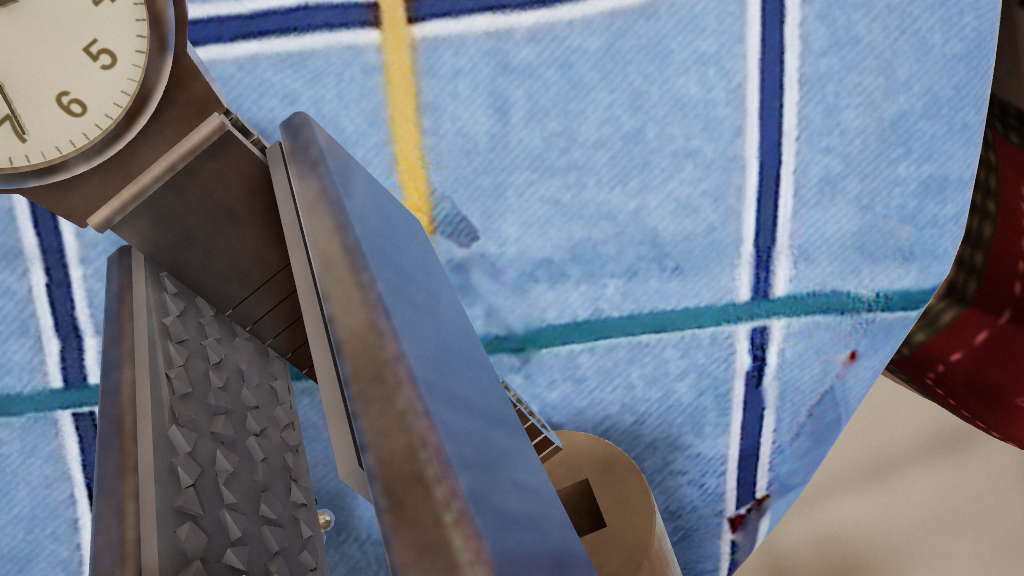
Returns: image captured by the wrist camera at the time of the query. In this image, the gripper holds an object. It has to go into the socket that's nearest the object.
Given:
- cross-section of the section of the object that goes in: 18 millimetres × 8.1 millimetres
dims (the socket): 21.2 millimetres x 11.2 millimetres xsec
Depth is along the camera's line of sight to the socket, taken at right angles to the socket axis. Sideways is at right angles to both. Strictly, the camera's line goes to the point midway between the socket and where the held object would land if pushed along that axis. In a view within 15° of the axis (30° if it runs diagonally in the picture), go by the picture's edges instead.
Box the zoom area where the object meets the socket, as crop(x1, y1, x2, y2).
crop(380, 306, 650, 576)
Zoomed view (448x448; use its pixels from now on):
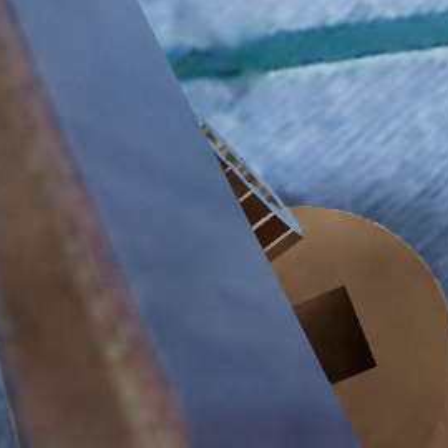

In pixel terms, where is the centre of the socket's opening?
[275, 360]

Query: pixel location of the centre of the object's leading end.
[232, 280]

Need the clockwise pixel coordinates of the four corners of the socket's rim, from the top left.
[178, 354], [344, 284], [377, 366], [202, 439]

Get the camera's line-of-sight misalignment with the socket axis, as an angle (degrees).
31°

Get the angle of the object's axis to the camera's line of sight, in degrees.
45°

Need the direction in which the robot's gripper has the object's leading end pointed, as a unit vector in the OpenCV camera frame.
[0.54, 0.61, 0.58]

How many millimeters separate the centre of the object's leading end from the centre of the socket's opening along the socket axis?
21.2 mm

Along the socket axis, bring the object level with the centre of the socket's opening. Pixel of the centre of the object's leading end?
[286, 373]

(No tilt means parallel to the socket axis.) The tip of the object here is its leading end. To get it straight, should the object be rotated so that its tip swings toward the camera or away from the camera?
Away from the camera

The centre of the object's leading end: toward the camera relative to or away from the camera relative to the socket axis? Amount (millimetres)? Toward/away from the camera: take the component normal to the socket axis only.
Toward, 2.2 mm

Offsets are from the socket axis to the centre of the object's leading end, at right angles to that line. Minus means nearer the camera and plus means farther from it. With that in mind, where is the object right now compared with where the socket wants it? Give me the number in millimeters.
-2.2 mm

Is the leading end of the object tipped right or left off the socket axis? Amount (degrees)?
Right, 13°

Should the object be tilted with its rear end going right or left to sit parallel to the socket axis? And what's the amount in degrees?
Right, 13°

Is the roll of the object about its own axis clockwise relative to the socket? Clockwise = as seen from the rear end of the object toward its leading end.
No

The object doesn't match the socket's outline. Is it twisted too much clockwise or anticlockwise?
anticlockwise

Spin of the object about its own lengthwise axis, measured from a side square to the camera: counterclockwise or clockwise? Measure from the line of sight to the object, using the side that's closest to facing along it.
Clockwise

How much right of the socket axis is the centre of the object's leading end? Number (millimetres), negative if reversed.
+0.3
